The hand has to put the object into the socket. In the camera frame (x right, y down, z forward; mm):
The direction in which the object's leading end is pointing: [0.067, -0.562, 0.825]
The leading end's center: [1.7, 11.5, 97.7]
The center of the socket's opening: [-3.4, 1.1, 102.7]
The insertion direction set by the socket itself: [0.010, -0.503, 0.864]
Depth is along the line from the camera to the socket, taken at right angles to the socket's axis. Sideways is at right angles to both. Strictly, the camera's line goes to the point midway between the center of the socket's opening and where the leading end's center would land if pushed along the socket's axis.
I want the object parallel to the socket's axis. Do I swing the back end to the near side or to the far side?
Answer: near side
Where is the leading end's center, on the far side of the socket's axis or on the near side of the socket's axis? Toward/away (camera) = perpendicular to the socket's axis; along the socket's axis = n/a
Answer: far side
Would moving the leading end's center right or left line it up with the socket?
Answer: left
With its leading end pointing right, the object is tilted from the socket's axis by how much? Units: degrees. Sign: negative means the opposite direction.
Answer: +3
